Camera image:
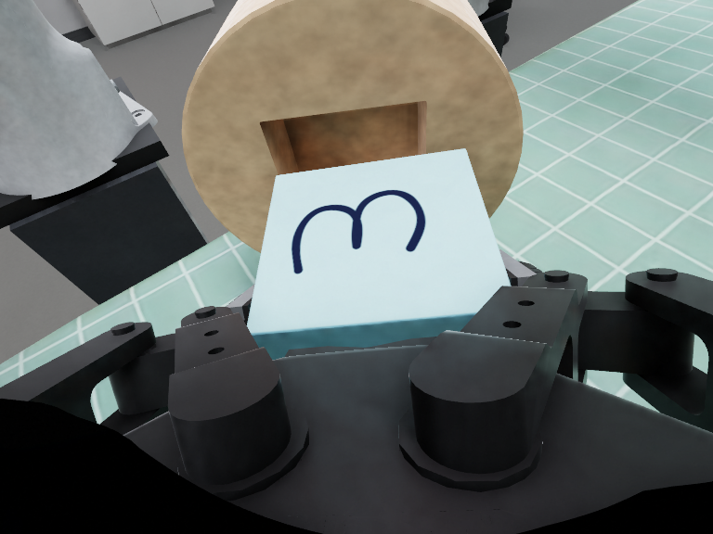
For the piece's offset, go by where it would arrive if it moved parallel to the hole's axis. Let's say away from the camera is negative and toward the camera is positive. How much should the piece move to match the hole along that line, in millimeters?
+1 mm
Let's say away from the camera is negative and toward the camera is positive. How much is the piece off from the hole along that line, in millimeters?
-1 mm
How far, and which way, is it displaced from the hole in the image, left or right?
11 mm right
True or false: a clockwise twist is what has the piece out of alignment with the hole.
False
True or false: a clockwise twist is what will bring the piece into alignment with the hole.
True
